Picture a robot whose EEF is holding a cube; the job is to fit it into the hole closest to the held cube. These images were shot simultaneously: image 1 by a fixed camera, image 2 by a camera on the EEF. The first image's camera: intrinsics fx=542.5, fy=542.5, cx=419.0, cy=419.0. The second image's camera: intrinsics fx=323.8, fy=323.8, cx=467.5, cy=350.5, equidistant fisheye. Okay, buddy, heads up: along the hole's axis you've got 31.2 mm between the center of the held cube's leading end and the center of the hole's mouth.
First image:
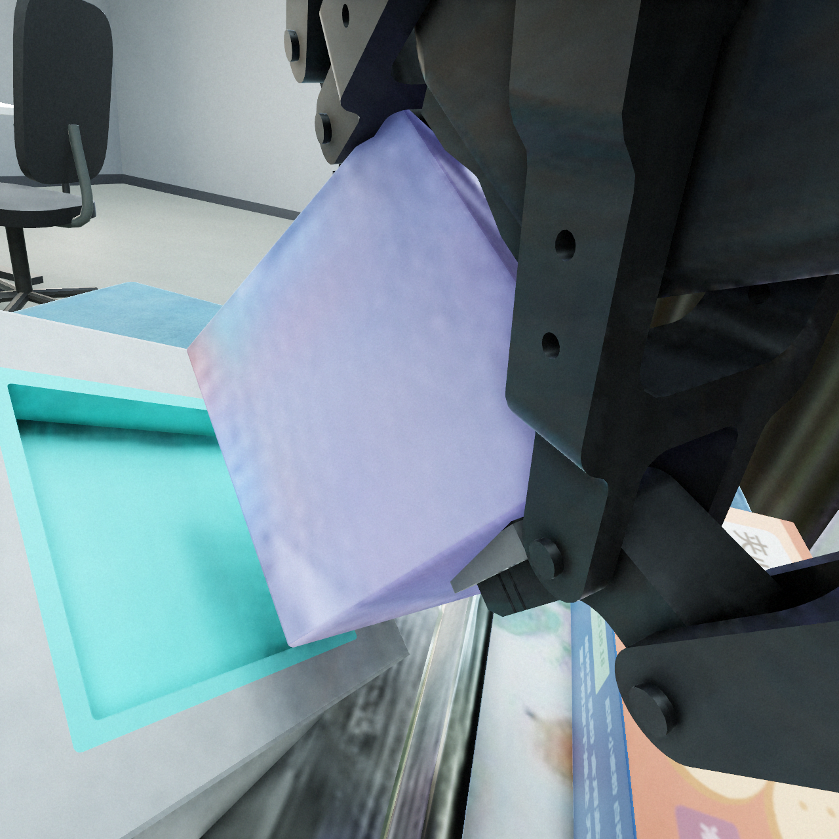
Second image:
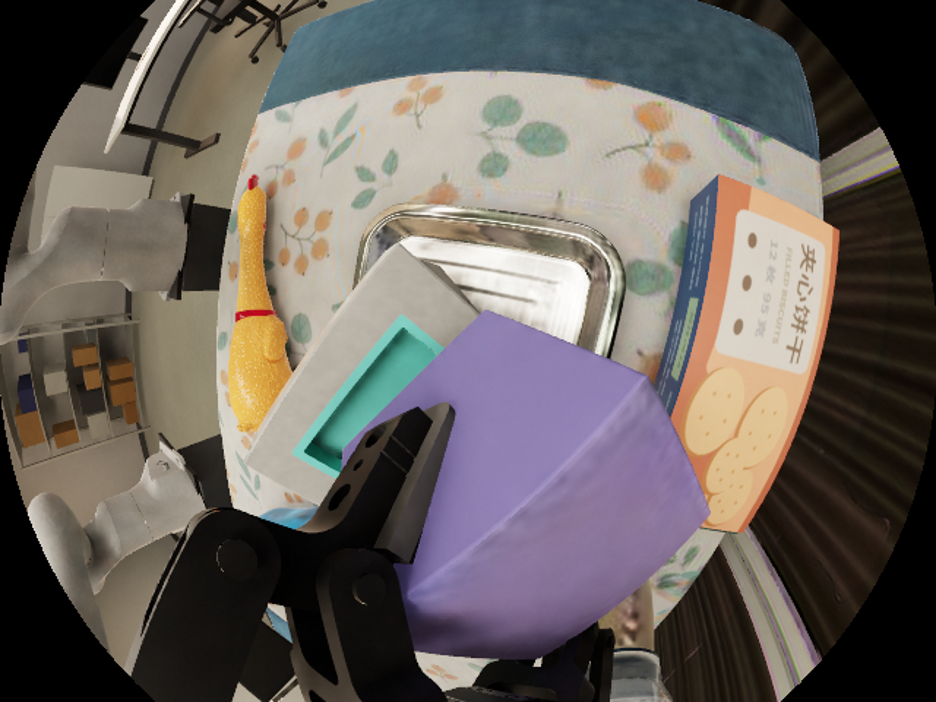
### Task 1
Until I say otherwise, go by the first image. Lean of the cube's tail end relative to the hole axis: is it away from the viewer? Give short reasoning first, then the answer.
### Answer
If it were straight, the cube would be seen about 58° from end-on
It's seen about 54° from end-on
Its tail end leans 58 - 54 = 4° toward the viewer, so its leading end points away from the viewer
So: No

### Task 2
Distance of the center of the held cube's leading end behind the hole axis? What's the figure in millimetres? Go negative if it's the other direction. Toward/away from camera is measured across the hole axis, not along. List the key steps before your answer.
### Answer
The first image: leading end at (349, 484), hole at (200, 524)
The second image: leading end at (478, 437), hole at (413, 433)
Let g be the gap along the axis, d the offset away from the first image's camera, and s the offset downward in the first image
s ≈ 13.0 mm
In the first image it looks 32.5 mm out along the axis: 0.7 g + 0.71 d - 0.05 s = 32.5
In the second image it looks 13.0 mm out along the axis: 0.49 g - 0.63 d + 0.6 s = 13.0
Solving: g = 31.2 mm, d = 16.0 mm
So: 16.0

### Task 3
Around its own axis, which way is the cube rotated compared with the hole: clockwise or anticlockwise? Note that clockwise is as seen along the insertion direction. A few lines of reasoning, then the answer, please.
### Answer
Across its leading end, its midline runs from (300, 371) to (409, 623)
Matched to the hole, that would run from (293, 370) to (415, 620)
So it's rolled about 4° clockwise
So: Clockwise

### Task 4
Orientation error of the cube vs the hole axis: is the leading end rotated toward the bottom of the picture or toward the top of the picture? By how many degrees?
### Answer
Down, 4°

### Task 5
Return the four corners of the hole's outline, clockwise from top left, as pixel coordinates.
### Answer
(6, 383), (254, 409), (343, 627), (98, 741)

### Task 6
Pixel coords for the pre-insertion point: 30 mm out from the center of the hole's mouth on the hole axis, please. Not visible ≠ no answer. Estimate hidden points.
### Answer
(283, 463)

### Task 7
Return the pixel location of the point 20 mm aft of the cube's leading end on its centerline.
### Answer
(404, 441)

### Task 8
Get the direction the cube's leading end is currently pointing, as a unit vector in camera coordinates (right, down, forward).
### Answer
[-0.70, 0.56, 0.44]

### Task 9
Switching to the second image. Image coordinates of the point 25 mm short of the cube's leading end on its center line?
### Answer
(504, 475)

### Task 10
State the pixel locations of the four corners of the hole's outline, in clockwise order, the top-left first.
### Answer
(397, 322), (511, 412), (428, 515), (303, 452)

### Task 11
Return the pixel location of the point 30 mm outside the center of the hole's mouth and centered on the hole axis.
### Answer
(432, 467)

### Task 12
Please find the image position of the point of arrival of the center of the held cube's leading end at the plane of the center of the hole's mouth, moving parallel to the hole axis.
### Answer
(450, 408)

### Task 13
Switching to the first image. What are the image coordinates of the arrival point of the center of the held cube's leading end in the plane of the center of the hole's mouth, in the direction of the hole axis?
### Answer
(267, 539)

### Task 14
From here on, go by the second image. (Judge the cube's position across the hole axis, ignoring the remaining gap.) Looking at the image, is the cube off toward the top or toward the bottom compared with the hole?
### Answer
It's off toward the top of the image.

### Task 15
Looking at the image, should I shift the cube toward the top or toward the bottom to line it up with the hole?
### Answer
Shift it toward the bottom of the image.
